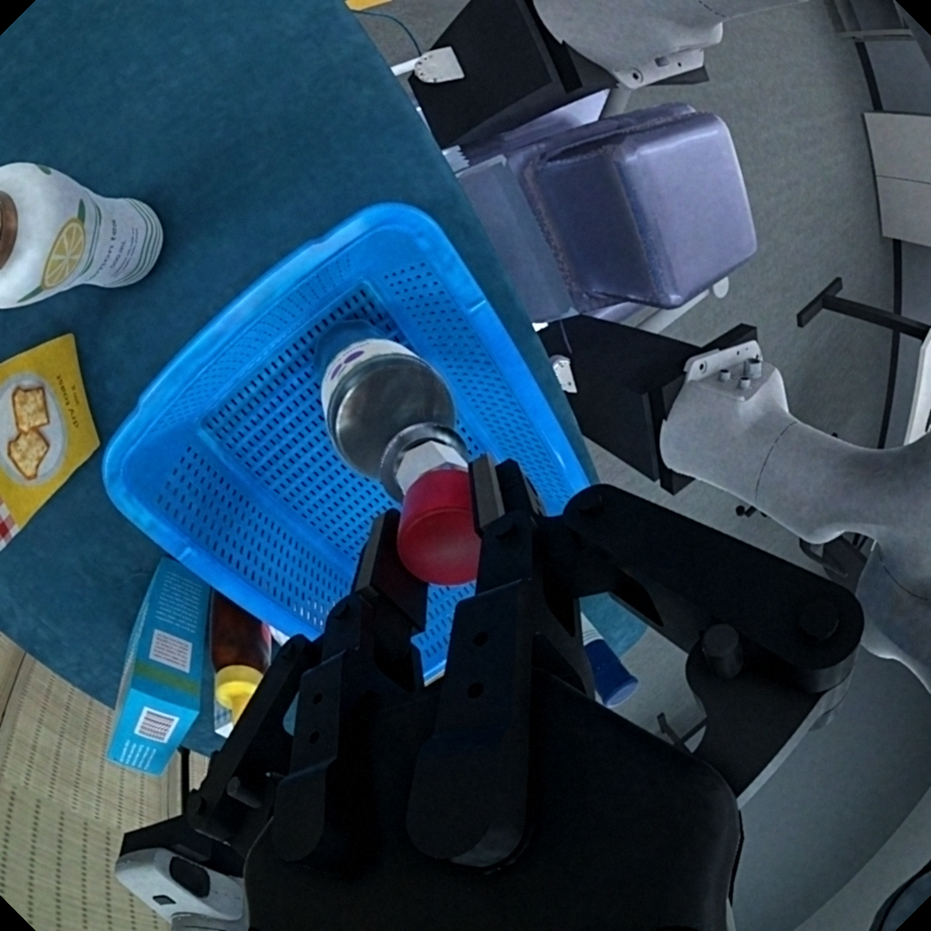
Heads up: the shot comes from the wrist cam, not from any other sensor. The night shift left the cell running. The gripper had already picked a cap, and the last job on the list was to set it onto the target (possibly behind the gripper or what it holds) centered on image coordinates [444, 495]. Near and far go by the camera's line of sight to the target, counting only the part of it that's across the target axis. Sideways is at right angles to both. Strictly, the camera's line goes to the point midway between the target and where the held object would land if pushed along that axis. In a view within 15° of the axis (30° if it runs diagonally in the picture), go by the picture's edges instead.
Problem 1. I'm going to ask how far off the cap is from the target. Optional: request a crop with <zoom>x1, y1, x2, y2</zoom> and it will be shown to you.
<zoom>370, 410, 540, 580</zoom>
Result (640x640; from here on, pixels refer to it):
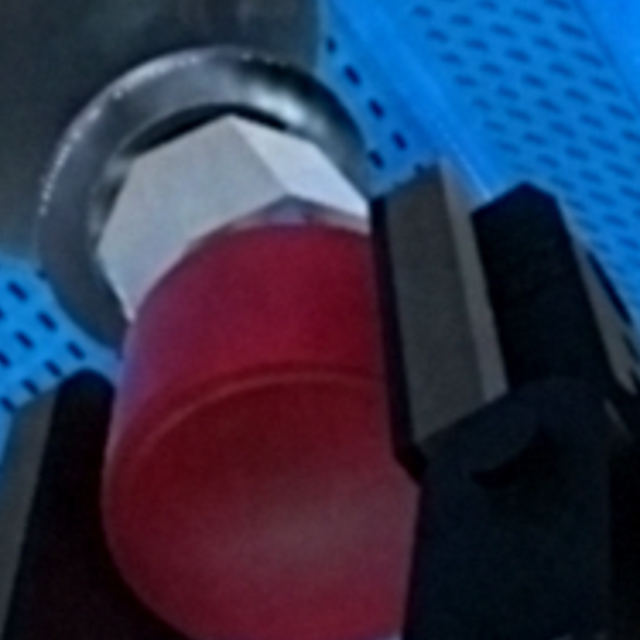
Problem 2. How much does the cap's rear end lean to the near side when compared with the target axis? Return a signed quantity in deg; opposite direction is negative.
9
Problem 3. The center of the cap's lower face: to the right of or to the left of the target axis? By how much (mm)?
1.6 mm left
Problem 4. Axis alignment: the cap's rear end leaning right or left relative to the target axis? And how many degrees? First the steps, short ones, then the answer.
Leading end at [296, 377]
20 mm back along its center line: [298, 520]
If it were straight, that would be at [386, 510]
The difference has a component of 77.7 px left
At about 13.4 px/mm, that's 77.7 / 13.4 = 5.8 mm
Its rear end leans asin(5.8 / 20) = 17° that way, so its leading end points right
Final answer: 17° left
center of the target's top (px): [281, 321]
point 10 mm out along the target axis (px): [321, 379]
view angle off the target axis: 35°
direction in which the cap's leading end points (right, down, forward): [-0.04, -0.45, 0.89]
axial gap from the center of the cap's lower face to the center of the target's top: 5.2 mm
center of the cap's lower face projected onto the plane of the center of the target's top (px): [276, 346]
